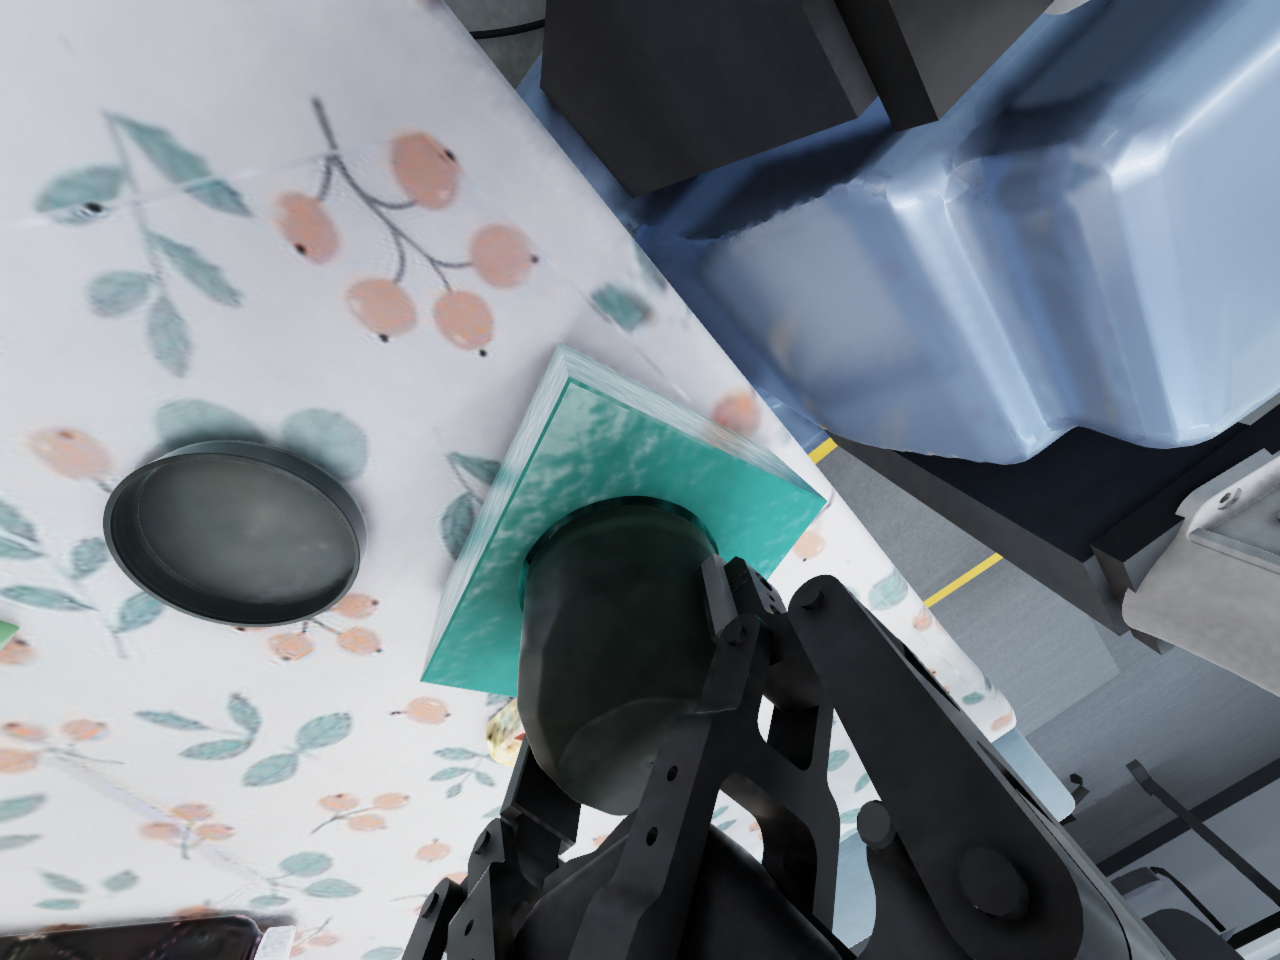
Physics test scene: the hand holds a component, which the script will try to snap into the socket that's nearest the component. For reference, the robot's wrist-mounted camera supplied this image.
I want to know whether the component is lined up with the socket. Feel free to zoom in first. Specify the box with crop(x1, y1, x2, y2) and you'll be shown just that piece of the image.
crop(400, 390, 820, 810)
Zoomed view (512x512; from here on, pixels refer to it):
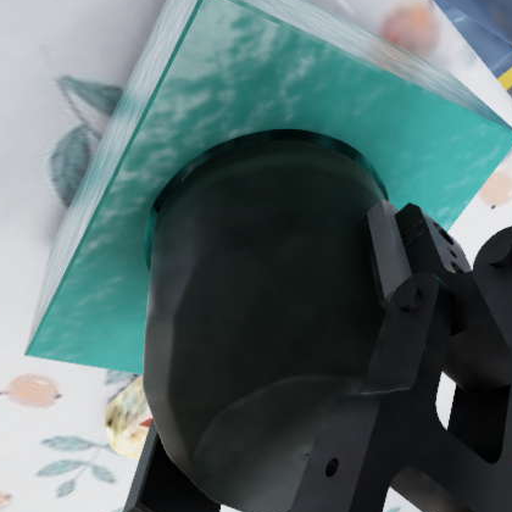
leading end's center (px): (275, 245)
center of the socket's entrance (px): (272, 237)
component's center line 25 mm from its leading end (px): (284, 303)
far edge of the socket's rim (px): (294, 319)
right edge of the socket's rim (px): (389, 202)
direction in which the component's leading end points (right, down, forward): [-0.12, -0.43, 0.90]
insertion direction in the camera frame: [-0.21, -0.46, 0.86]
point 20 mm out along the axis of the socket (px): (284, 281)
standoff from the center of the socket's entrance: 4.6 mm
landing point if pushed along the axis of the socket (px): (272, 236)
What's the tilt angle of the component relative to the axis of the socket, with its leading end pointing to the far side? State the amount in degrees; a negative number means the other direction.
+4
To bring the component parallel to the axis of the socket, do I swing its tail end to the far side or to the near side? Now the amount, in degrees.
4 degrees to the far side
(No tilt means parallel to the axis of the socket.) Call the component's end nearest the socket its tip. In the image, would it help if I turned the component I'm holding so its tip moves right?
No
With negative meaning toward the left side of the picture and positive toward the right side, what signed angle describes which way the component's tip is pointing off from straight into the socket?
+4°
